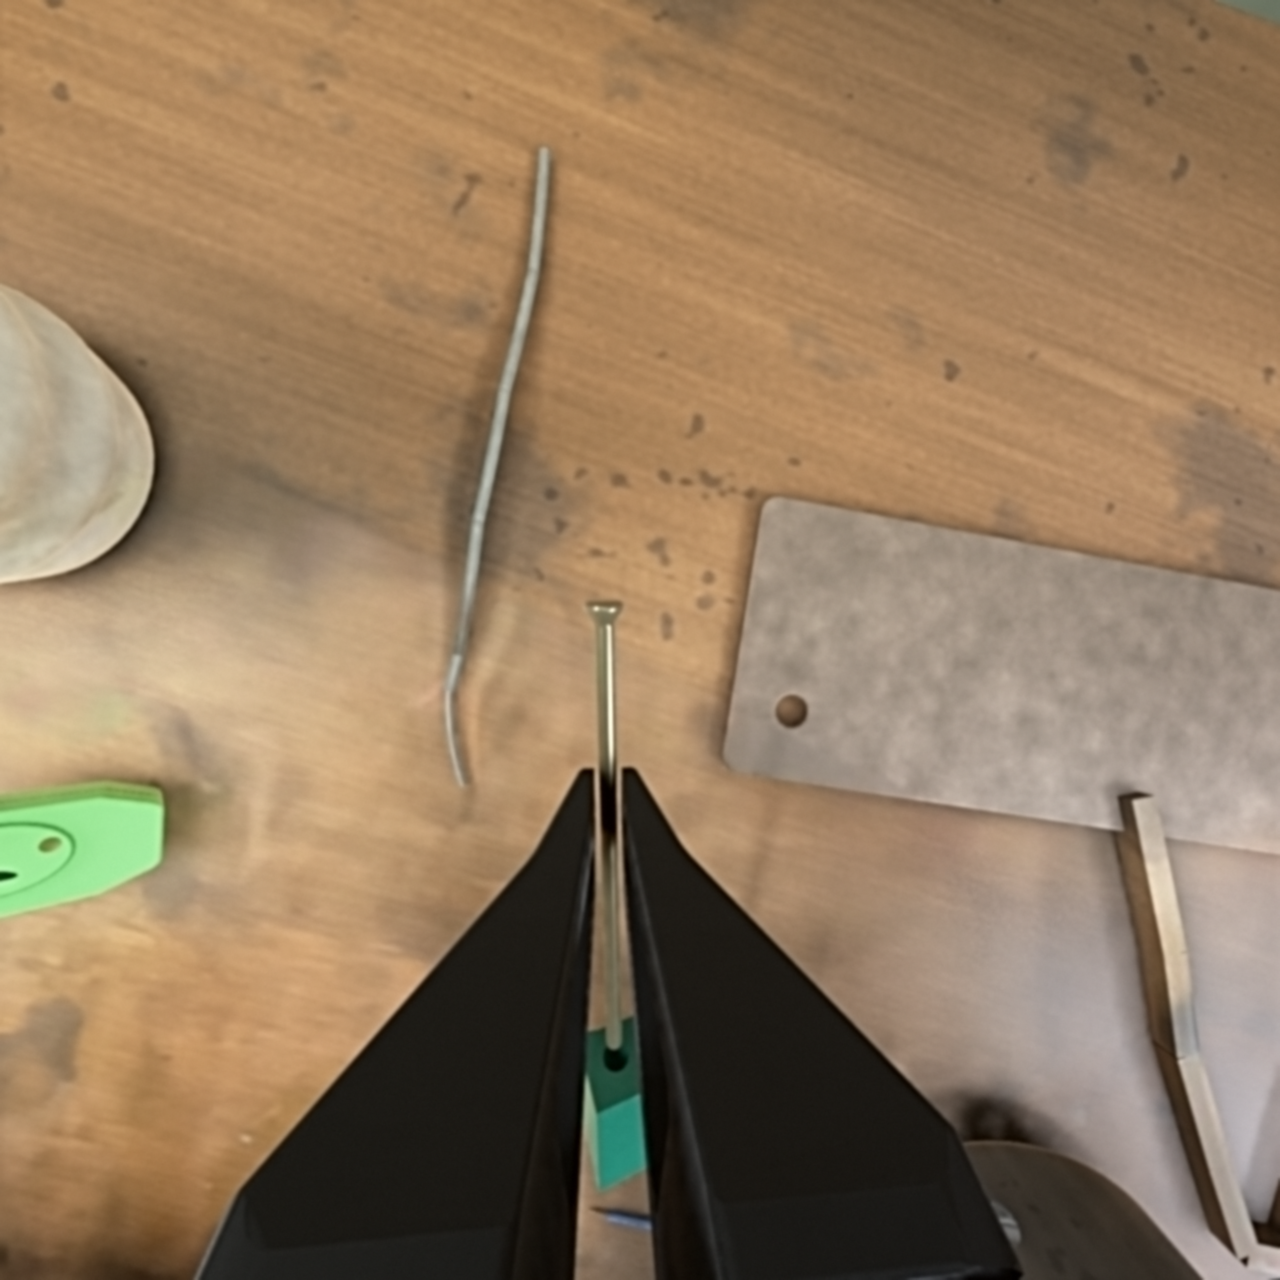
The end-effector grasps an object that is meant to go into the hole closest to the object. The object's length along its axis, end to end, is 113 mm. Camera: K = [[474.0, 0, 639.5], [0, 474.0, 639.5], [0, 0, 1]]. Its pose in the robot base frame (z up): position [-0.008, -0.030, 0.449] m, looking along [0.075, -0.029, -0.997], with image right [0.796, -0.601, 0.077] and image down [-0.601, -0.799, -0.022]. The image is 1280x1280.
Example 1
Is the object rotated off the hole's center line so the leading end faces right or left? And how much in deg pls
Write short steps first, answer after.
Leading end at (614, 1042)
50 mm back along its center line: (610, 874)
If it were straight, that would be at (611, 881)
The difference has a component of 1.0 px left
At about 4.4 px/mm, that's 1.0 / 4.4 = 0.2 mm
Its tail end leans asin(0.2 / 50) = 0° that way
Answer: 0 degrees
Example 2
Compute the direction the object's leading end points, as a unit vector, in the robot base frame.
[-0.56, -0.79, -0.25]
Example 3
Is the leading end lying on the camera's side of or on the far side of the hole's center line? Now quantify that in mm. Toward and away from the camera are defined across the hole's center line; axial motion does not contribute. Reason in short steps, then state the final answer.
Leading end at (614, 1042), hole at (615, 1056)
Gap along the axis ≈ 7.7 mm
Pushed straight in, it lands at (614, 1063)
Its miss has a component of 7.2 px towards the camera
Scale that way ≈ 4.31 px/mm
Offset = 7.2 / 4.31 = 1.7 mm
Answer: camera's side, 1.7 mm
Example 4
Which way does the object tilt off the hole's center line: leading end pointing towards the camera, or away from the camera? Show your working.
Leading end at (614, 1042)
50 mm back along its center line: (610, 874)
If it were straight, that would be at (611, 881)
The difference has a component of 7.2 px away from the camera
At about 3.32 px/mm, that's 7.2 / 3.32 = 2.2 mm
Its tail end leans asin(2.2 / 50) = 3° that way, so its leading end points towards the camera
Answer: towards
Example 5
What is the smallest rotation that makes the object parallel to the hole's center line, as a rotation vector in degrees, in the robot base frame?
[2, -1, 0]
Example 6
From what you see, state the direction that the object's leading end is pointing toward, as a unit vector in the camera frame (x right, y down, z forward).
[0.01, 0.97, 0.23]
